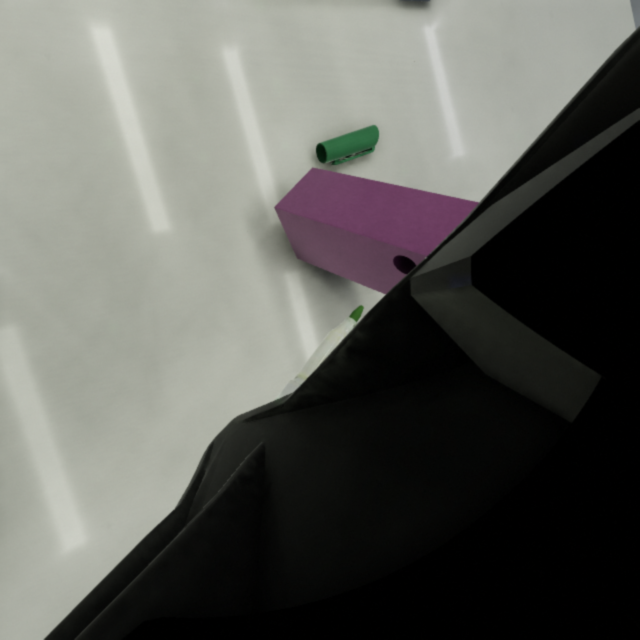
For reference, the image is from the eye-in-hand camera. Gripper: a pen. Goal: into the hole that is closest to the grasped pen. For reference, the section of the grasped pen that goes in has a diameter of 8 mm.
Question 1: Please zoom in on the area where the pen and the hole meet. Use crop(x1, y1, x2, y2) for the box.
crop(290, 200, 480, 390)
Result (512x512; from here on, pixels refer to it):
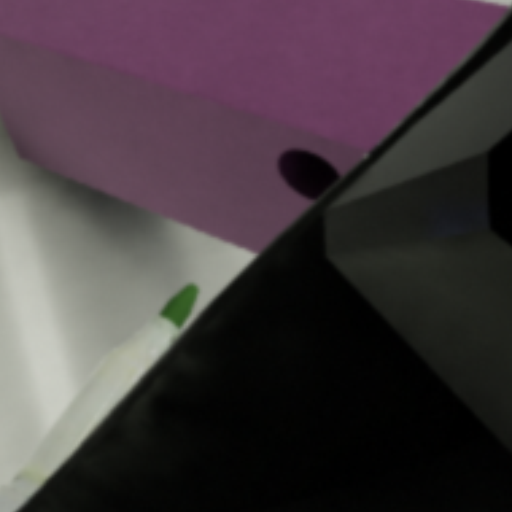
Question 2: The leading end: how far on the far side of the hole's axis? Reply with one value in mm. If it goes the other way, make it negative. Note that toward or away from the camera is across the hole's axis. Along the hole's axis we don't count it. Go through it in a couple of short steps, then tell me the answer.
Leading end at (195, 286), hole at (309, 176)
Gap along the axis ≈ 27.2 mm
Pushed straight in, it lands at (299, 142)
Its miss has a component of 22.2 px toward the camera
Scale that way ≈ 4.19 px/mm
Offset = 22.2 / 4.19 = 5.3 mm
So: -5.3
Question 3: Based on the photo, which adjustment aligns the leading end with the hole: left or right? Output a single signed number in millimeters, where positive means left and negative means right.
-4.0
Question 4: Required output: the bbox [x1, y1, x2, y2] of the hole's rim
[277, 149, 343, 202]
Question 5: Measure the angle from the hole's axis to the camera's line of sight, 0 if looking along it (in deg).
56°
